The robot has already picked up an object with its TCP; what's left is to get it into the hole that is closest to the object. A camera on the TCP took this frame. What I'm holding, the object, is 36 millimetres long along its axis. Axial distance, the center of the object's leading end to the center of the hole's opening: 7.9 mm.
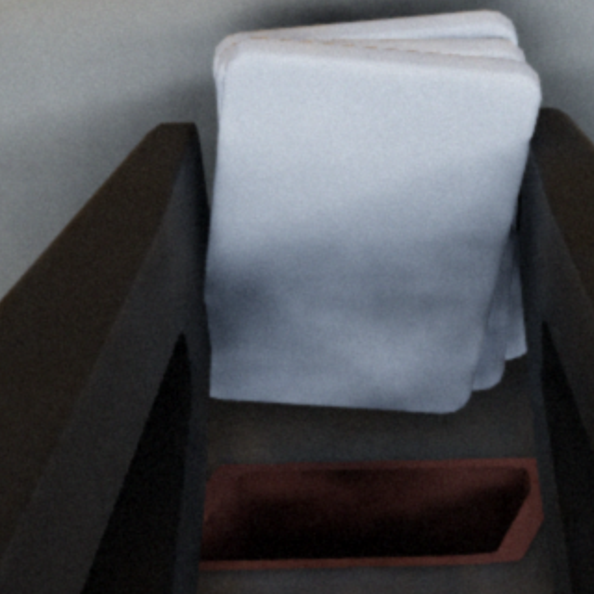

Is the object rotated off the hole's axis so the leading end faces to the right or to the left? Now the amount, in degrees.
0.2° left
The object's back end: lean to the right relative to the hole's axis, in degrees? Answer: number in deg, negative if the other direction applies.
0.2
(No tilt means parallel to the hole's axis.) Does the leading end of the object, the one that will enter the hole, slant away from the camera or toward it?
toward
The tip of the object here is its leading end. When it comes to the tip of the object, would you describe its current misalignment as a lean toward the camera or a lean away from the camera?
Toward
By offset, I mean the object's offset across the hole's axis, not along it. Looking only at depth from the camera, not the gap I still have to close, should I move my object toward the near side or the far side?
Toward the near side.
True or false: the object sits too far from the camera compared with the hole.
True
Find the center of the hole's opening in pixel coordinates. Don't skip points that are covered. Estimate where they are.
[364, 512]
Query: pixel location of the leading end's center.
[369, 388]
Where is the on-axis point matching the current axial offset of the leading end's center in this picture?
[365, 456]
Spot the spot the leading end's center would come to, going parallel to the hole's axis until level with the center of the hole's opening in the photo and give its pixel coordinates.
[368, 445]
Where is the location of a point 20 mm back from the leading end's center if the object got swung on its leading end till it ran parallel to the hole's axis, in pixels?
[369, 222]
